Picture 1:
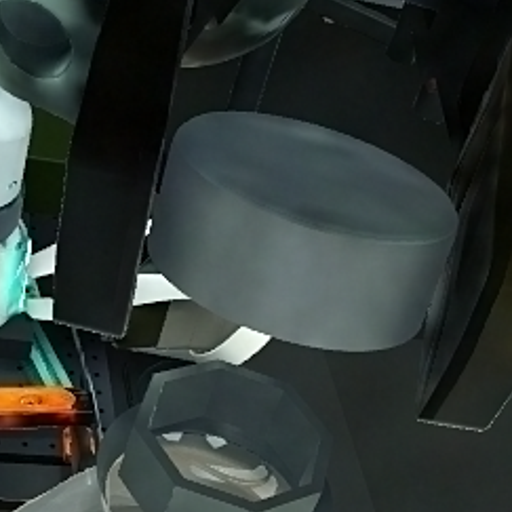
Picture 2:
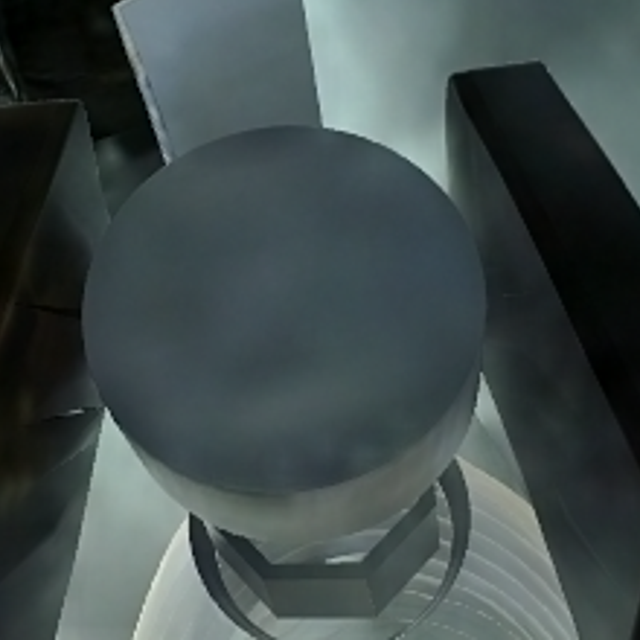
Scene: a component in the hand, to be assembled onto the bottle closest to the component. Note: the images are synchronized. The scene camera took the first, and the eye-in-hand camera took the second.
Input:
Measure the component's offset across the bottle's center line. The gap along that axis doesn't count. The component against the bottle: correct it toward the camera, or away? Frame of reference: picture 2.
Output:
away
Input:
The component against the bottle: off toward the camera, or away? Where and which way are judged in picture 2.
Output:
toward the camera
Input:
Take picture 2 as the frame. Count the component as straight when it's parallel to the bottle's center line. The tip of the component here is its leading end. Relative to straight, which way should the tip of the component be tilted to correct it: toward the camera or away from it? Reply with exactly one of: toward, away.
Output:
toward
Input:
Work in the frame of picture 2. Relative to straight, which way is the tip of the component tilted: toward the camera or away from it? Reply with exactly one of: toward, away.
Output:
away
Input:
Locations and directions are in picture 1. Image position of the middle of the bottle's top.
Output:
[236, 431]
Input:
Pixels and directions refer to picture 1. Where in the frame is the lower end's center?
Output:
[286, 277]
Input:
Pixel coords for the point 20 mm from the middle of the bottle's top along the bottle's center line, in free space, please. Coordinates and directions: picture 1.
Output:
[293, 288]
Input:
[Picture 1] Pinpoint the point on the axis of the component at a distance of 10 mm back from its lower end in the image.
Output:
[316, 182]
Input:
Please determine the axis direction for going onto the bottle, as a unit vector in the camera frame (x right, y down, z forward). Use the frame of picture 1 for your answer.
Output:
[-0.30, 0.68, 0.66]
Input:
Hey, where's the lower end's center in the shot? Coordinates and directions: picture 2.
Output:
[293, 352]
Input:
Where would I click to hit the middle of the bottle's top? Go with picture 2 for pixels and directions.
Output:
[314, 463]
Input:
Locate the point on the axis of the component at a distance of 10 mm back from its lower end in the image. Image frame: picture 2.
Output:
[279, 291]
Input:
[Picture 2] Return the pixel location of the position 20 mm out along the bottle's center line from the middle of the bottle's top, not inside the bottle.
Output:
[282, 330]
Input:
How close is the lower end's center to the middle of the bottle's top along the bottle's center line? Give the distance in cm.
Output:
2.0 cm
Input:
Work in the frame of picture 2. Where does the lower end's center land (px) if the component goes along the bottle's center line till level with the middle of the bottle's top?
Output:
[324, 481]
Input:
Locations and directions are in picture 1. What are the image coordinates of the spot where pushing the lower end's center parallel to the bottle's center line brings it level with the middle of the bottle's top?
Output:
[232, 417]
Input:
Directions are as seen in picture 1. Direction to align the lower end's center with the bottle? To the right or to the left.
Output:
right
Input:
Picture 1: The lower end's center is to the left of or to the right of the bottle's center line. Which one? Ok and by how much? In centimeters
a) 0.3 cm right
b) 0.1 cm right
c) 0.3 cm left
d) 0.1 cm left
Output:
d
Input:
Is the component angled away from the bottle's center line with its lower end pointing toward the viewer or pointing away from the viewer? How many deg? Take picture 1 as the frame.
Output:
11 deg toward
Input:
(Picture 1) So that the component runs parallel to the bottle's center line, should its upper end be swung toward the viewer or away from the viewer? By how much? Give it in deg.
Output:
11 deg toward
